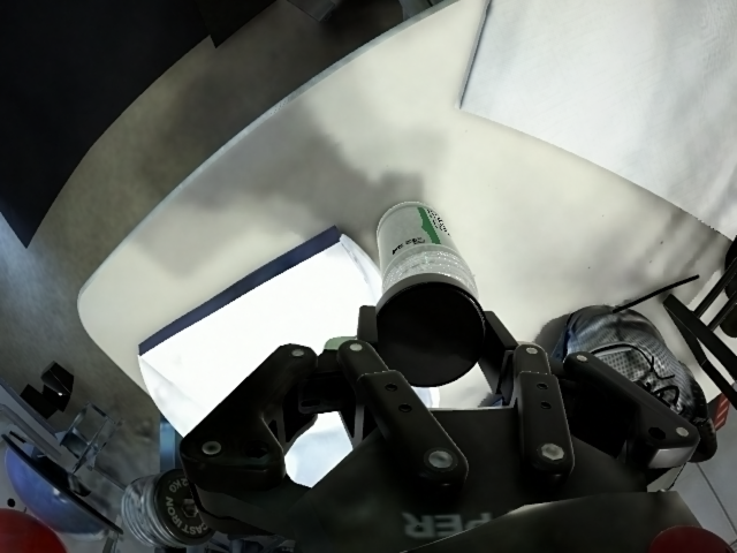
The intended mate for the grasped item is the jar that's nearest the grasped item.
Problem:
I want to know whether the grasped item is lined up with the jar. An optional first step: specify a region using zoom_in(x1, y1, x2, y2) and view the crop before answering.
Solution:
zoom_in(340, 210, 530, 400)
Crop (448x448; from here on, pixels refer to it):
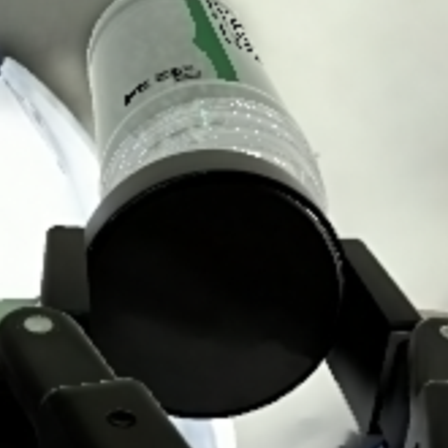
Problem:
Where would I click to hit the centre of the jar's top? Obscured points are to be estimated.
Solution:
[224, 242]
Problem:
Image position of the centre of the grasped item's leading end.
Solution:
[206, 274]
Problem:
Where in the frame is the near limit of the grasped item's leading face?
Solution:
[171, 153]
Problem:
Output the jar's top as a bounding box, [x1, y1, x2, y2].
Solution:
[117, 146, 329, 327]
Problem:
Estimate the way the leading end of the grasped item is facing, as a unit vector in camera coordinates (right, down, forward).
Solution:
[0.02, -0.29, 0.96]
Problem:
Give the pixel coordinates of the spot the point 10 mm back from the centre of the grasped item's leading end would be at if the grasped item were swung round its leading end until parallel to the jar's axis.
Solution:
[214, 306]
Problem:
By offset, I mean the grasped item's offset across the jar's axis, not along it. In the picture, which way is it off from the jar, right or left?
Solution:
left
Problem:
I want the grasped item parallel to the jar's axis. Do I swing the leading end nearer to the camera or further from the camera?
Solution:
nearer
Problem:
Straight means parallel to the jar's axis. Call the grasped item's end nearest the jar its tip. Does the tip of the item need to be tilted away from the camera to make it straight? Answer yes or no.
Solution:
no
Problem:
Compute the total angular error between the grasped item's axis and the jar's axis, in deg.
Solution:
11.0
